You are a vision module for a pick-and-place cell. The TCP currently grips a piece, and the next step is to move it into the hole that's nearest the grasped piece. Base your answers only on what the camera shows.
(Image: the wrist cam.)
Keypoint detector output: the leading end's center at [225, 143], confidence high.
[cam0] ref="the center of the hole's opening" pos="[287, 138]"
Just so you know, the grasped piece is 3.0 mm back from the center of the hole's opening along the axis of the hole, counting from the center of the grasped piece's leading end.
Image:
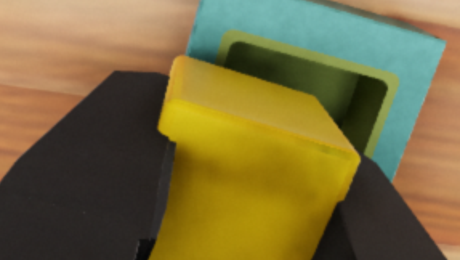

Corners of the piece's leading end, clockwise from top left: [176, 51], [319, 96], [268, 226], [132, 190]
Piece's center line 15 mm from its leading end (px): [229, 177]
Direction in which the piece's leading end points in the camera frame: [-0.09, -0.23, 0.97]
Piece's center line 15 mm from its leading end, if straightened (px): [227, 179]
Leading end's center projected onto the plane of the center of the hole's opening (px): [224, 137]

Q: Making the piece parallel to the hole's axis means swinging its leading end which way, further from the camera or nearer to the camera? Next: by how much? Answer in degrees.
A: 1° nearer

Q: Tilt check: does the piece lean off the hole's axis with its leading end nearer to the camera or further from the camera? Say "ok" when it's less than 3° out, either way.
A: ok

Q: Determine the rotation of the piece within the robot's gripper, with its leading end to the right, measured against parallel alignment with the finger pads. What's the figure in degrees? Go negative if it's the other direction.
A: 1

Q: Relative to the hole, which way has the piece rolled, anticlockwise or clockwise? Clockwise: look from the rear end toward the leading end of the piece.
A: Clockwise

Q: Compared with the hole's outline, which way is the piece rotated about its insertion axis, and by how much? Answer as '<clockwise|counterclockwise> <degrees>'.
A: clockwise 3

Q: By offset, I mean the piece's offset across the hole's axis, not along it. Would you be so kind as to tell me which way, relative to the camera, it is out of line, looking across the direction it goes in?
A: Toward the camera

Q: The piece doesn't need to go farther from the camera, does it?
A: Yes, it does.
